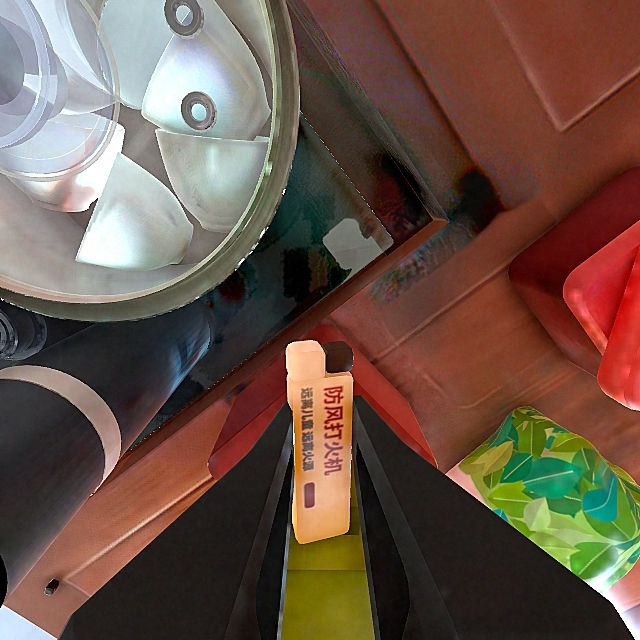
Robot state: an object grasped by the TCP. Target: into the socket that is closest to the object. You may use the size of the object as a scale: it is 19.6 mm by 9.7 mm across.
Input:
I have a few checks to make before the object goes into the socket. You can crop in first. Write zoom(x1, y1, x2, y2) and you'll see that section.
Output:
zoom(150, 320, 440, 610)
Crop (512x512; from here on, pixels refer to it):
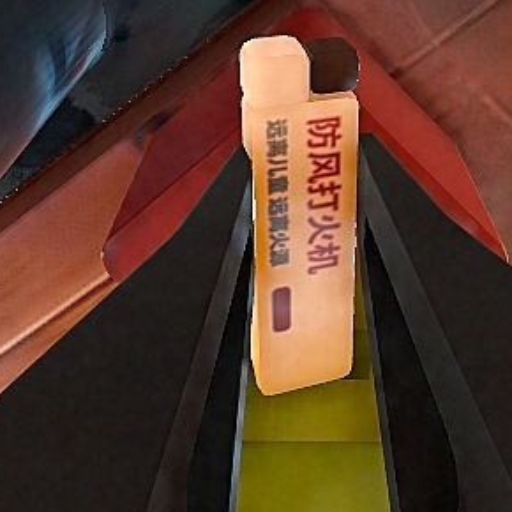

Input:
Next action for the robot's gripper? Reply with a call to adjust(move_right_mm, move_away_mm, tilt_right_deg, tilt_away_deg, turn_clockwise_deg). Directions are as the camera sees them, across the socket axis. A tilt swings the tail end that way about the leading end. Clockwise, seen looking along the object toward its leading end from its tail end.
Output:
adjust(5.1, 5.2, 1, 0, 15)

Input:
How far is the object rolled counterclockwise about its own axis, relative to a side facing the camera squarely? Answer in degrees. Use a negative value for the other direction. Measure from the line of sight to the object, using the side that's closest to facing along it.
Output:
15

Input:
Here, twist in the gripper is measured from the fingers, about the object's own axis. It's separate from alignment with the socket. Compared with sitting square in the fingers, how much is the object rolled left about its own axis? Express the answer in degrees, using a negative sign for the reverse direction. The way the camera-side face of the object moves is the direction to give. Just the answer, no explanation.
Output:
-14

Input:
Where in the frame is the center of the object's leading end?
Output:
(301, 369)

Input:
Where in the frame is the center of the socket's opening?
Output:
(326, 353)

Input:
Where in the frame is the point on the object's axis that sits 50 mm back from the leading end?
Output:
(300, 157)

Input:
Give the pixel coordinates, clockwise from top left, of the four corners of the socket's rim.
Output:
(274, 328), (374, 329), (382, 379), (272, 379)

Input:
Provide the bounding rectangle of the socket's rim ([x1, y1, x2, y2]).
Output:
[272, 328, 382, 379]

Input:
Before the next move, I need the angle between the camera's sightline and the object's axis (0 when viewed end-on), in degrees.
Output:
41°

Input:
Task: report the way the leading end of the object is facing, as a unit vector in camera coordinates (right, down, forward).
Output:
[0.01, 0.95, 0.30]

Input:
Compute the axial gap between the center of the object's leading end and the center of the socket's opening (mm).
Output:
1.2 mm

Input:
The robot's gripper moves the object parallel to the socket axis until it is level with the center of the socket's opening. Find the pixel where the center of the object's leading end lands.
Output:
(301, 373)

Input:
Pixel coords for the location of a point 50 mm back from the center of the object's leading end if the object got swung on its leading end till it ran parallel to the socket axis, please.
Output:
(305, 158)

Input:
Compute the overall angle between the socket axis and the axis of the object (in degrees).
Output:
1°
